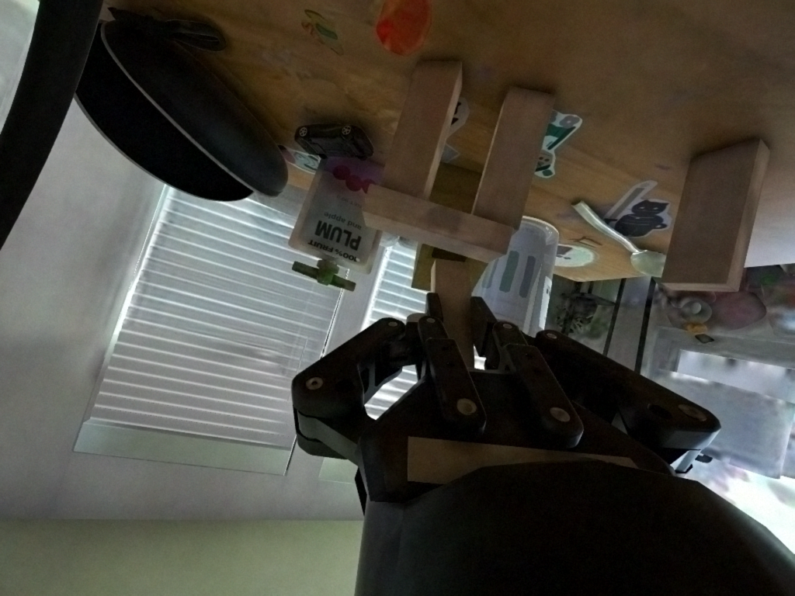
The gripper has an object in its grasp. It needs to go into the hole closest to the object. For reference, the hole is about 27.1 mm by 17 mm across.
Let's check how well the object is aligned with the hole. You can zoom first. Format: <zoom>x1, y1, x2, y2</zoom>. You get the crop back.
<zoom>390, 220, 550, 380</zoom>
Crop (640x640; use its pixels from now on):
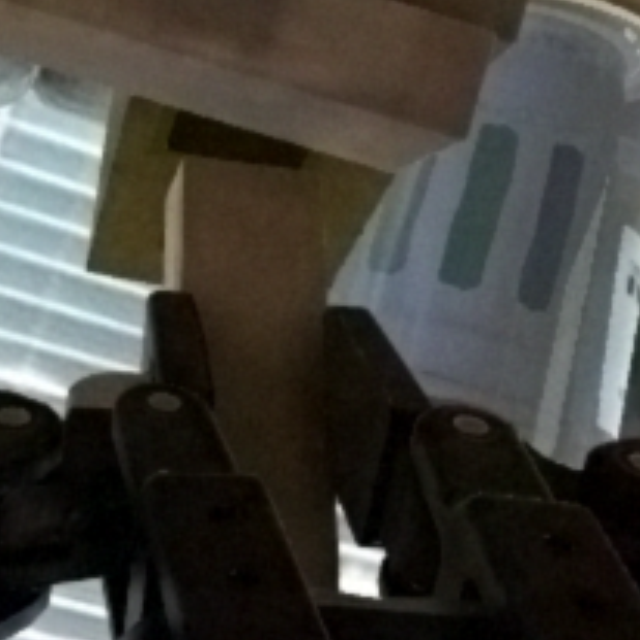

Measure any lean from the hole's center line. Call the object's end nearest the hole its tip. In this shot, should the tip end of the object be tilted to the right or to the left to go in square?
It should be tilted to the right.

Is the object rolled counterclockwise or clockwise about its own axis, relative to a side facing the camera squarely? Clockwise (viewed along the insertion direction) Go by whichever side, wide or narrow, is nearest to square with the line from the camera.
clockwise

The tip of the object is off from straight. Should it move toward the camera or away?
away

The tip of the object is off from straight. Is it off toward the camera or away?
toward

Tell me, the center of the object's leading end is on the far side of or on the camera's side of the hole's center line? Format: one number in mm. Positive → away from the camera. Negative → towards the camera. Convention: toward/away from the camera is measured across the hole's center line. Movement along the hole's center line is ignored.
-4.4

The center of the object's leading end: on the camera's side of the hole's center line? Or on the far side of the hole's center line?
camera's side

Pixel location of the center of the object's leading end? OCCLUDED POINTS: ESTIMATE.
[241, 183]

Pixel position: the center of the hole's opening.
[243, 131]

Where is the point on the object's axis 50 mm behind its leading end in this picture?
[243, 448]

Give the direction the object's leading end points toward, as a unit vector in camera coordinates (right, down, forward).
[0.08, -0.90, 0.42]

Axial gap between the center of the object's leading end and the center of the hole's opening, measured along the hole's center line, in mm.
17.9 mm

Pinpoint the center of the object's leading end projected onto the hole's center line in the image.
[240, 200]

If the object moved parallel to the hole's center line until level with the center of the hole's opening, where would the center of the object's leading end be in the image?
[244, 115]

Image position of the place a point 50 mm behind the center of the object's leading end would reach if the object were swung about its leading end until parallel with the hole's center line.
[232, 423]

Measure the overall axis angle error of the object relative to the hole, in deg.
11°
